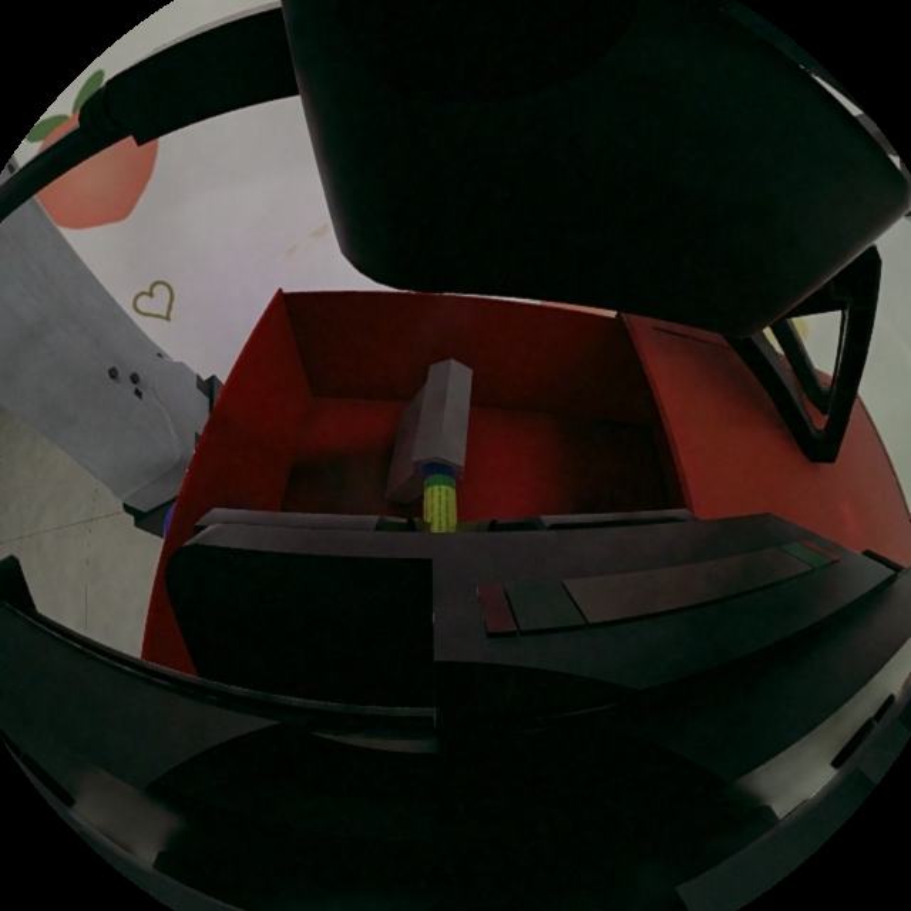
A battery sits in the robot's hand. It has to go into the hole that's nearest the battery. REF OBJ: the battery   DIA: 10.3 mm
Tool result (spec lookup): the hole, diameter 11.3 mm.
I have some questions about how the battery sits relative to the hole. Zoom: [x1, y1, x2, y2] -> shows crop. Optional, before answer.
[360, 430, 510, 580]
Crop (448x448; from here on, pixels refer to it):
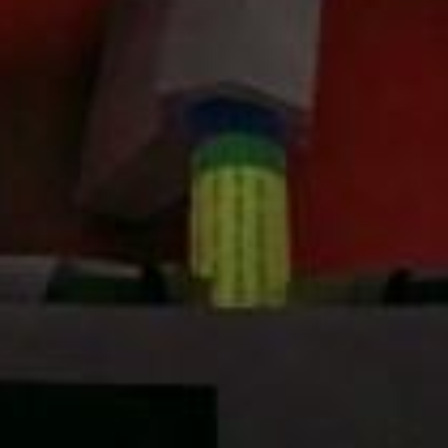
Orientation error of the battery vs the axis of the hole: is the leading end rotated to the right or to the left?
Left
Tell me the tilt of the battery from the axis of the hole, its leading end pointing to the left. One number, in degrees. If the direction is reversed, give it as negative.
6
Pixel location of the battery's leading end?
(238, 147)
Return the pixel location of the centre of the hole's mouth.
(233, 123)
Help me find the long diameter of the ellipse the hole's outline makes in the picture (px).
101
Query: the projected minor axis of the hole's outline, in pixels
48
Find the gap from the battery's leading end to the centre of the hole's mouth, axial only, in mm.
2.2
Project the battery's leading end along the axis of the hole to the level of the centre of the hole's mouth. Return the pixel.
(240, 130)
